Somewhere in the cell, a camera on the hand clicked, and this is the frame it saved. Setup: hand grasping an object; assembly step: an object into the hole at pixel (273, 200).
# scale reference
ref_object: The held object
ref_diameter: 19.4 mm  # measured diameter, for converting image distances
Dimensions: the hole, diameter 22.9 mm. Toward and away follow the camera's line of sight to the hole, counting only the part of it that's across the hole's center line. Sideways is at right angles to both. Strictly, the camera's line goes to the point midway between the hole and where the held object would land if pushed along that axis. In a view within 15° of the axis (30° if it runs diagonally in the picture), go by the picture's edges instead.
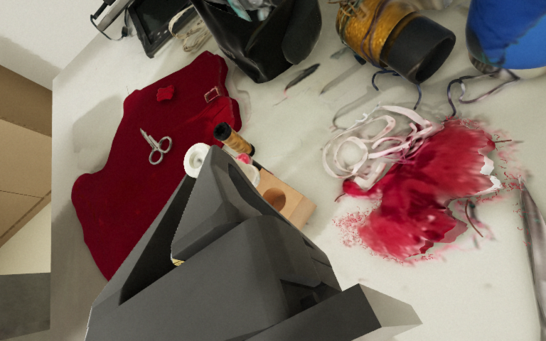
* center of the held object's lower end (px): (249, 178)
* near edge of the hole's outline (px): (284, 206)
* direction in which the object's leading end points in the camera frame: [0.42, 0.21, 0.88]
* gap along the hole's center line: 31.5 mm

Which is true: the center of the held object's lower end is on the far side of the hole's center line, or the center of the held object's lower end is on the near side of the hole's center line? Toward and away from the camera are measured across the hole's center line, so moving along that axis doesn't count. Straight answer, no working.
far side

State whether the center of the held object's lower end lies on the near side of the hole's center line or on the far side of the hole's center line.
far side
